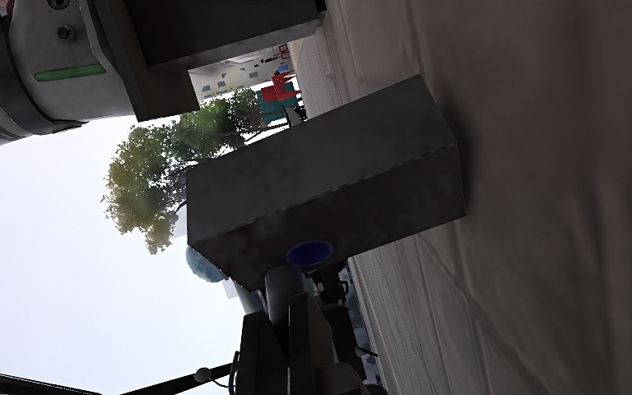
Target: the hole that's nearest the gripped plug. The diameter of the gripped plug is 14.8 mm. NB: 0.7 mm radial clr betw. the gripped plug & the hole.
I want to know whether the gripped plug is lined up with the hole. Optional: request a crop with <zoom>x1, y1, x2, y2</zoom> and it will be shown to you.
<zoom>180, 205, 370, 395</zoom>
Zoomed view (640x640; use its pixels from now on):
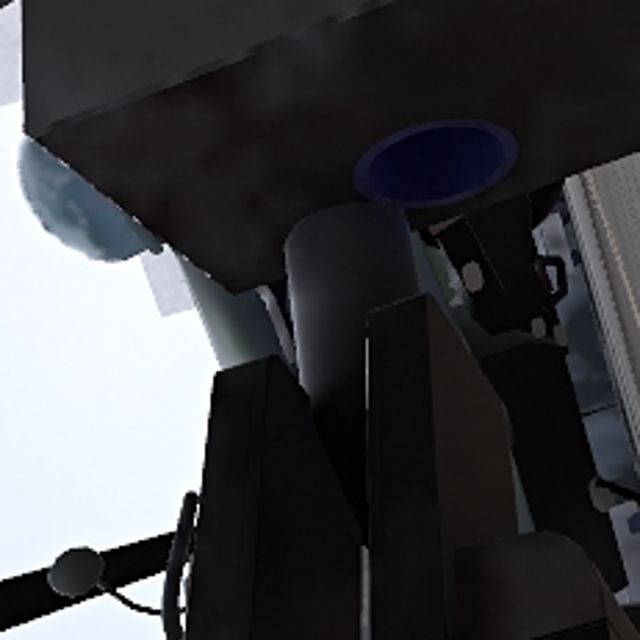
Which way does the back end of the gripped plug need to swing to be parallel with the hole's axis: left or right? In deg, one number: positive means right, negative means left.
+1
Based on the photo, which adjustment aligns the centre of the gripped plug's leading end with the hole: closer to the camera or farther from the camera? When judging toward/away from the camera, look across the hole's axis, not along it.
Closer
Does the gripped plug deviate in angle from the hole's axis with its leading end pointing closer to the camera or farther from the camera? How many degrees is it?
0°
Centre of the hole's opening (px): (436, 165)
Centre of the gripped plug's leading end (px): (346, 222)
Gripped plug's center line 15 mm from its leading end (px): (365, 342)
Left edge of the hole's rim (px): (367, 179)
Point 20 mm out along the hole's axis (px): (470, 323)
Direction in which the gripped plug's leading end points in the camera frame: [-0.18, -0.78, 0.60]
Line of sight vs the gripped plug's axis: 62°
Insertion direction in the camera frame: [-0.20, -0.78, 0.60]
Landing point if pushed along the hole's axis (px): (342, 197)
